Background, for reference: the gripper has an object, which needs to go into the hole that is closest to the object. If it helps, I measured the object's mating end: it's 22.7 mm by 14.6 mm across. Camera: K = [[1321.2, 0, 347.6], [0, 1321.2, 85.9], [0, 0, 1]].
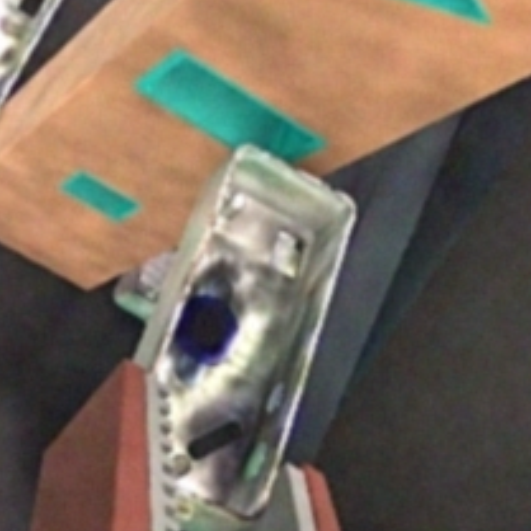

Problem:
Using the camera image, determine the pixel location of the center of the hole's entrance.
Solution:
[228, 114]
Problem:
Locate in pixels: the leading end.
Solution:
[285, 181]
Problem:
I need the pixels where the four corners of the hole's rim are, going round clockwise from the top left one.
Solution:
[143, 89], [185, 57], [316, 139], [267, 166]
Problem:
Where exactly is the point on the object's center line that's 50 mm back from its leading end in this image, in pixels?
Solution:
[186, 459]
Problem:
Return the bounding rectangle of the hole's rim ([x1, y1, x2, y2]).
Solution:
[143, 57, 316, 166]
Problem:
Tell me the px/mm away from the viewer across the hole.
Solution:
2.6
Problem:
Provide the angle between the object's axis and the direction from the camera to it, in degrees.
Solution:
58°
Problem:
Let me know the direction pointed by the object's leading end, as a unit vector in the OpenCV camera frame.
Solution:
[0.26, -0.76, 0.60]
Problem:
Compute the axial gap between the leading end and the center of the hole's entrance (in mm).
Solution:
7.5 mm
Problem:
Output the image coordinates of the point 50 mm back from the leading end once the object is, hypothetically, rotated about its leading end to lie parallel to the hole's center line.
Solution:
[164, 463]
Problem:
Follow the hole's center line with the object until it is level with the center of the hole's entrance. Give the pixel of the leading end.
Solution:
[300, 144]
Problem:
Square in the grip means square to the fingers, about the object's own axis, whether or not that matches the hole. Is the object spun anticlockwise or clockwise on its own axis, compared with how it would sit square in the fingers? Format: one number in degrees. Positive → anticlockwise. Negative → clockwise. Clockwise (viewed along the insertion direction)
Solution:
+9
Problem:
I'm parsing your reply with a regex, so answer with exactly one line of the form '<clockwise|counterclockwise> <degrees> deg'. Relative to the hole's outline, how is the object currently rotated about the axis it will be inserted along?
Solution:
counterclockwise 5 deg
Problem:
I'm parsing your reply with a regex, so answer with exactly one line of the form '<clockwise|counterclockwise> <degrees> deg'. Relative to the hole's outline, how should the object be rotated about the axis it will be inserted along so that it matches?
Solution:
clockwise 5 deg
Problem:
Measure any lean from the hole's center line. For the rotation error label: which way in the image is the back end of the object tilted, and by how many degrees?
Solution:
Right, 3°
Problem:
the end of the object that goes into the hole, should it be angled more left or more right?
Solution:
right
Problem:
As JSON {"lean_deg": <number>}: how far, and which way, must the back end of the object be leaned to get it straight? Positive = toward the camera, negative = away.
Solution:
{"lean_deg": -7}
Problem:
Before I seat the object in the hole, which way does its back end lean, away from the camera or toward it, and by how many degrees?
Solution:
Toward the camera, by 7 degrees.
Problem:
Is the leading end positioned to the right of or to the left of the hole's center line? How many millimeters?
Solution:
right, 13.3 mm
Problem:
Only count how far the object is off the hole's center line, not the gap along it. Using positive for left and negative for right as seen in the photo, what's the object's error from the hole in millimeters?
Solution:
-13.3 mm
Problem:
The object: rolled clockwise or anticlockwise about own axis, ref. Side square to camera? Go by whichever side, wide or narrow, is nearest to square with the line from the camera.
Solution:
clockwise
